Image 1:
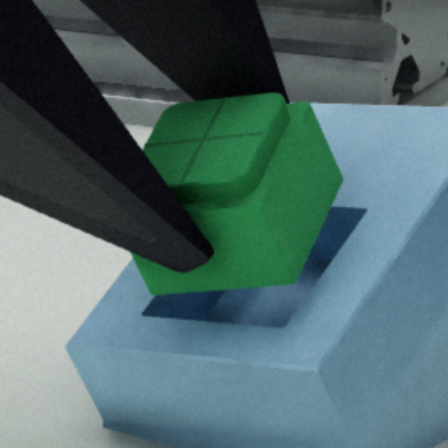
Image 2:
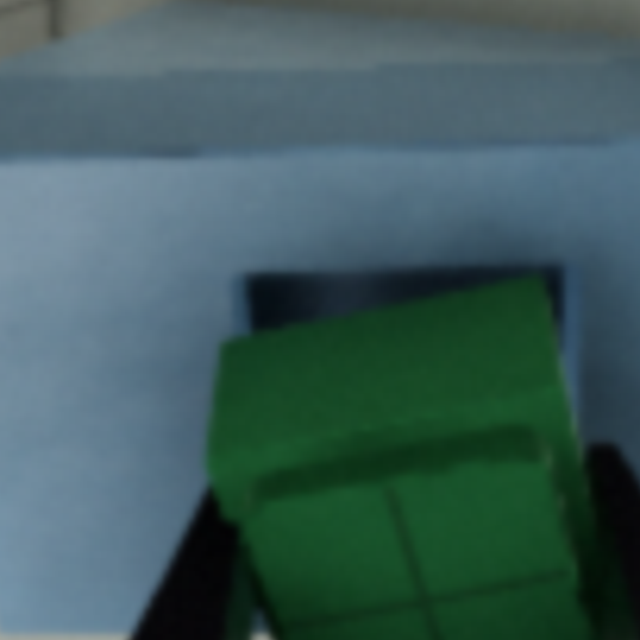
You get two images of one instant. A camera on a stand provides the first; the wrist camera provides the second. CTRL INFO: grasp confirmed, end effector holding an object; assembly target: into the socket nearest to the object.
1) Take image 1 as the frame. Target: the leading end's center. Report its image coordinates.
x=247, y=236

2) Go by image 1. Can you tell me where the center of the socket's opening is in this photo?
x=254, y=262

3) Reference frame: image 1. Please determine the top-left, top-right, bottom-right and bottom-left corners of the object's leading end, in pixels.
x=202, y=191, x=345, y=177, x=295, y=284, x=149, y=295

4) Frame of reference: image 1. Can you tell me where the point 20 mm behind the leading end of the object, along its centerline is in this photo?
x=210, y=156

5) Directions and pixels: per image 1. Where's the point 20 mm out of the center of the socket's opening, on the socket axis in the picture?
x=216, y=183

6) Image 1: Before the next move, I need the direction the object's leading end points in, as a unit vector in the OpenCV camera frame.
[0.38, 0.76, 0.52]

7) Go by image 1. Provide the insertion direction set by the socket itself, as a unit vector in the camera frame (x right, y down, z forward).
[0.38, 0.76, 0.53]

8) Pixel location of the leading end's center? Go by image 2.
x=416, y=441

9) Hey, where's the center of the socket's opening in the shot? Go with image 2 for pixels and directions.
x=411, y=416

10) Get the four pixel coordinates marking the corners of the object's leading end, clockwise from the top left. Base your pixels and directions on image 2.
x=217, y=340, x=542, y=272, x=599, y=530, x=305, y=588

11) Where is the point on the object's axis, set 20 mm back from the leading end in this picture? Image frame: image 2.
x=423, y=572

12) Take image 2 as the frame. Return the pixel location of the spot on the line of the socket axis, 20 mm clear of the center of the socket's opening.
x=418, y=538

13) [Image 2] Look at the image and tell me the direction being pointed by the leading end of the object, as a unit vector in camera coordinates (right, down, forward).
[-0.10, -0.39, 0.92]

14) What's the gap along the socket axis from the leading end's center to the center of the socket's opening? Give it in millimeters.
7.0 mm

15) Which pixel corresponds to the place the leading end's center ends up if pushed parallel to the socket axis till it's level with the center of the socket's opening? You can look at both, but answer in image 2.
x=414, y=402

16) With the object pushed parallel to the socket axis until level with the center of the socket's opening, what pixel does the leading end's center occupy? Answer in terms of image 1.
x=260, y=263

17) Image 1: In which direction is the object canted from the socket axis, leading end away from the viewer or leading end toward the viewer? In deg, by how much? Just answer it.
0°

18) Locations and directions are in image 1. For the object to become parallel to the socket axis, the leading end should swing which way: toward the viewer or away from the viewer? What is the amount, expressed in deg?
0°

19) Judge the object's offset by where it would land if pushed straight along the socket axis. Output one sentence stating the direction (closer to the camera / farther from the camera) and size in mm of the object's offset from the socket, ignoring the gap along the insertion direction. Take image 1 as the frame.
The object is 1.5 mm closer to the camera.

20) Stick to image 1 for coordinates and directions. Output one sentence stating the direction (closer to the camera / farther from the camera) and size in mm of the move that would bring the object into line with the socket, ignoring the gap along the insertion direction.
Move it 1.5 mm farther from the camera.

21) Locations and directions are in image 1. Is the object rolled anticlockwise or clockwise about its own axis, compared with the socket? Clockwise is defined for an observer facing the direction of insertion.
anticlockwise

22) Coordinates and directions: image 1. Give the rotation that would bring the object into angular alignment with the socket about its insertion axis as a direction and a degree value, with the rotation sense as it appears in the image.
clockwise 11 deg

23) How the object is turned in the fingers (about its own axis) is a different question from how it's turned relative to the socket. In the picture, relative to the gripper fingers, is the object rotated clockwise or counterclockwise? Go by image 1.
It's rotated counterclockwise.

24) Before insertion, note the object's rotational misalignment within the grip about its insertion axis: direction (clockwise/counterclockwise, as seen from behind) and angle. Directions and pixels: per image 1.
Counterclockwise, 13°

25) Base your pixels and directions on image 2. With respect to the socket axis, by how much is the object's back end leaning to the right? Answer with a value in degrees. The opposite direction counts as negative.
0
